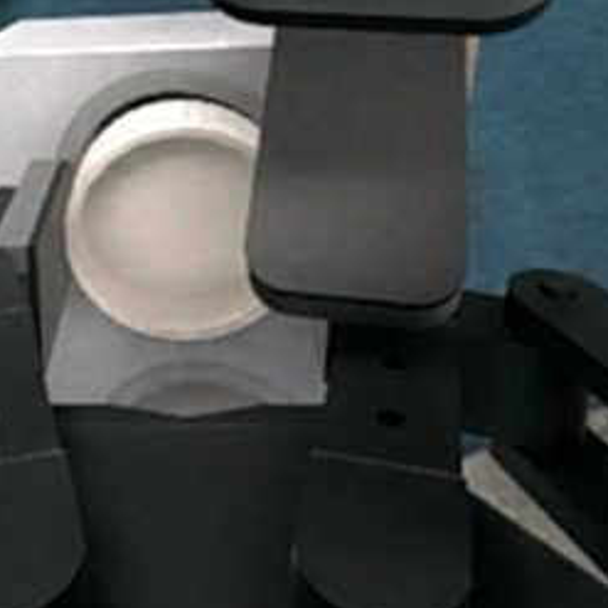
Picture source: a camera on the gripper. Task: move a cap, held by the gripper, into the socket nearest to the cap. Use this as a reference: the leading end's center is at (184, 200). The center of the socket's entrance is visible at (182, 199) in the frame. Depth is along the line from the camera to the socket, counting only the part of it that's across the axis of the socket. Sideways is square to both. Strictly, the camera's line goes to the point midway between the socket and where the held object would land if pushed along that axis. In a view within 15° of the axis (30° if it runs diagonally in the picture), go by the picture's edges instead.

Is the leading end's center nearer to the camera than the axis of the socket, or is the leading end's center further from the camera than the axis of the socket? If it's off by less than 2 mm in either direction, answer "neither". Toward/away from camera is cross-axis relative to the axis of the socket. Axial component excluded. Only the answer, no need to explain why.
nearer
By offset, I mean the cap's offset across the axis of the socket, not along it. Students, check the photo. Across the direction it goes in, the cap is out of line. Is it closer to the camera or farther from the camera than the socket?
Closer
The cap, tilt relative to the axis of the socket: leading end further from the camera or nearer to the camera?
further
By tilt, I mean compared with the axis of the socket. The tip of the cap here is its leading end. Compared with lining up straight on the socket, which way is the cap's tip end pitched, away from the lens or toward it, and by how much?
Away from the lens, 5.8°
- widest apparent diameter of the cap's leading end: 217 px
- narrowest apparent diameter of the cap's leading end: 195 px
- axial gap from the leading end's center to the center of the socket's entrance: 7.3 mm
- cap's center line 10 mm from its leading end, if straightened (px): (171, 223)
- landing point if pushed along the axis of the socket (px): (192, 185)
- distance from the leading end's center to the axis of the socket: 3.9 mm
